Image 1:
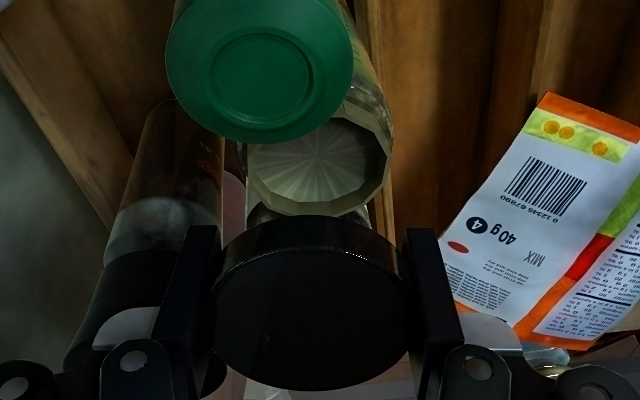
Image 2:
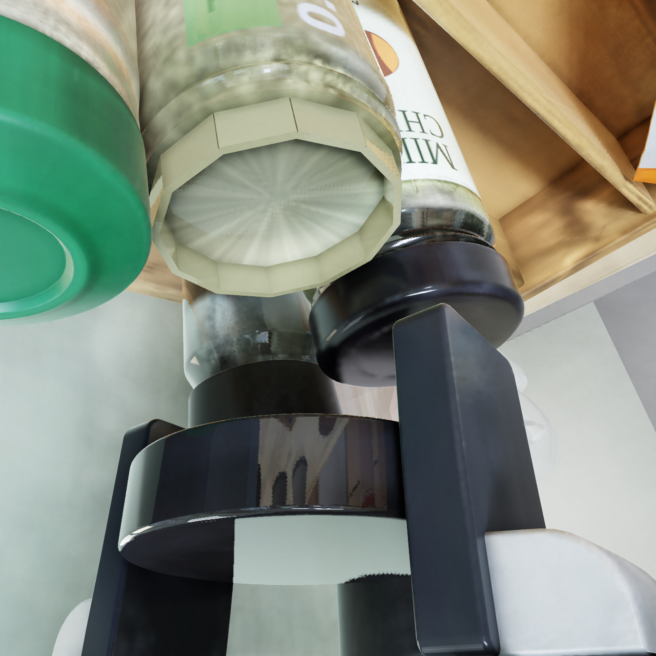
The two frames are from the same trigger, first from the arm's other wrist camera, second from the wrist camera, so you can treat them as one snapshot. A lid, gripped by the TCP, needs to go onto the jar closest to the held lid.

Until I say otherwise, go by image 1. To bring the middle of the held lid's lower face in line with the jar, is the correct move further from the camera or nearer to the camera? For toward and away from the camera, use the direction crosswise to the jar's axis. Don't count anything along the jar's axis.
nearer
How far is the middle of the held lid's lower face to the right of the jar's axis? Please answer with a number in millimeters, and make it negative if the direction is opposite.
-6.2
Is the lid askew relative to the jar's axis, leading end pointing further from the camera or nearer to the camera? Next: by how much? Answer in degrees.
9.7° further
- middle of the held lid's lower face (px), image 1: (310, 293)
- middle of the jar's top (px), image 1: (319, 171)
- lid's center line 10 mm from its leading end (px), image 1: (310, 325)
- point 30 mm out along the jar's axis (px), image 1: (330, 249)
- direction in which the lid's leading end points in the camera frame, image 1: [0.00, -0.59, 0.81]
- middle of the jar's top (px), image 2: (281, 230)
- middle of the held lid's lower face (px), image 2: (305, 479)
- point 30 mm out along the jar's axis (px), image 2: (313, 389)
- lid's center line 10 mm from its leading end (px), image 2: (305, 550)
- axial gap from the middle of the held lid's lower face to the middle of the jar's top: 41.6 mm
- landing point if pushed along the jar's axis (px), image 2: (264, 251)
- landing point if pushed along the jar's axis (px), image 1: (299, 177)
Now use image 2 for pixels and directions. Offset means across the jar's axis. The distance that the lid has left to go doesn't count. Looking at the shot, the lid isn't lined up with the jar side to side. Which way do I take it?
Right
